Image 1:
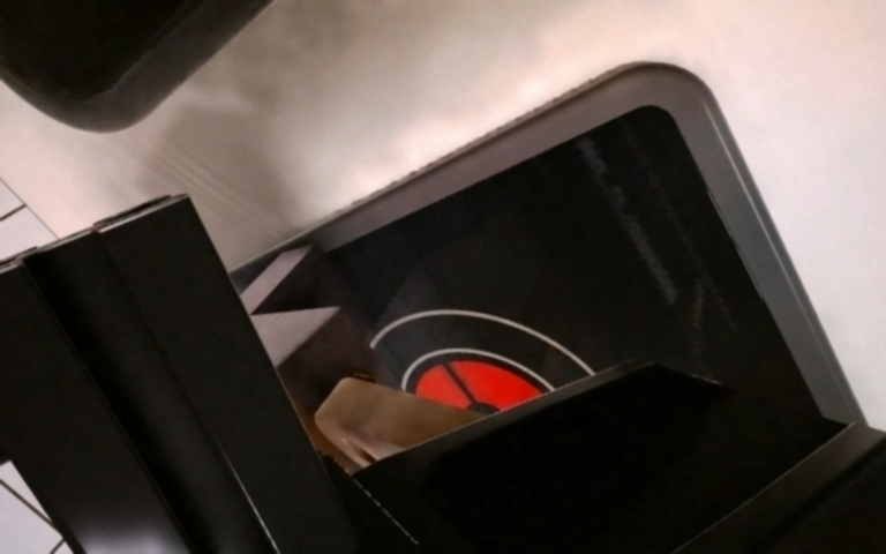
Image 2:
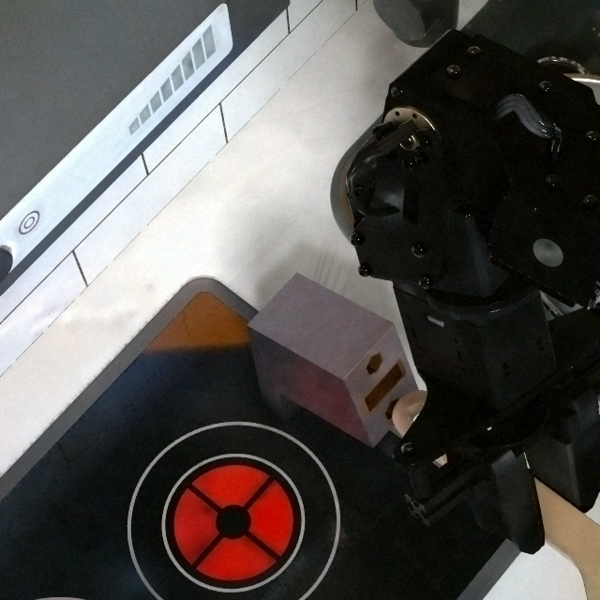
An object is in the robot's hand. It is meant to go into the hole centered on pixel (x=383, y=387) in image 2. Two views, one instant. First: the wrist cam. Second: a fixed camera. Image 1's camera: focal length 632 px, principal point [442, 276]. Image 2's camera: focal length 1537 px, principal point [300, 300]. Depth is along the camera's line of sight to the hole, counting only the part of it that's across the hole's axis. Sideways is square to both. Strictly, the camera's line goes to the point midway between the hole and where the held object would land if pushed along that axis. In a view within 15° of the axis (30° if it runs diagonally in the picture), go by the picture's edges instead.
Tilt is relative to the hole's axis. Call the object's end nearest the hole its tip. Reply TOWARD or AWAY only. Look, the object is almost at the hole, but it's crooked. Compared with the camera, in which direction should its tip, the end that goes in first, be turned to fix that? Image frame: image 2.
TOWARD

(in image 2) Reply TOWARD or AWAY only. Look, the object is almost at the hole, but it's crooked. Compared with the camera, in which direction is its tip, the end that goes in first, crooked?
AWAY

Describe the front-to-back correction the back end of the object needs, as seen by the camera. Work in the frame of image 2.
Leaning away from the camera

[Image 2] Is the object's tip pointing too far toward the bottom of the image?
No

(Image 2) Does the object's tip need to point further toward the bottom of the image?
Yes

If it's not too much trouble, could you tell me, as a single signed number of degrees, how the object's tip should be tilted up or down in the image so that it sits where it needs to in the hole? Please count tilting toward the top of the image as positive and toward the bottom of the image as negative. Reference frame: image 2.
-7°

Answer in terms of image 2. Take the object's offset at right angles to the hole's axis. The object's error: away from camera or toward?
Away from the camera.

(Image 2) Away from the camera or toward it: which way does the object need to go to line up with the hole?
toward

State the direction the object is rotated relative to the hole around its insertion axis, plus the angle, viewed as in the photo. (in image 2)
counterclockwise, 8°

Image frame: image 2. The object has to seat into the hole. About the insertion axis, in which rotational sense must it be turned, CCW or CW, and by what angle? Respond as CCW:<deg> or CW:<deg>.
CW:8

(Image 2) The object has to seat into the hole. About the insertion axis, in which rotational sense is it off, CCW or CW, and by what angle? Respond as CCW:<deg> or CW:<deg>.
CCW:8

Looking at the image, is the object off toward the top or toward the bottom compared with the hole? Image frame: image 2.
It's off toward the bottom of the image.

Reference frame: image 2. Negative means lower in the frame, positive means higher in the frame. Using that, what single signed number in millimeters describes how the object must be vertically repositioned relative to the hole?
+2.1 mm

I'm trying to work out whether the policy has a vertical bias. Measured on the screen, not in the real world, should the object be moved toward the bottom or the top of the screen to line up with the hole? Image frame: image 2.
Top
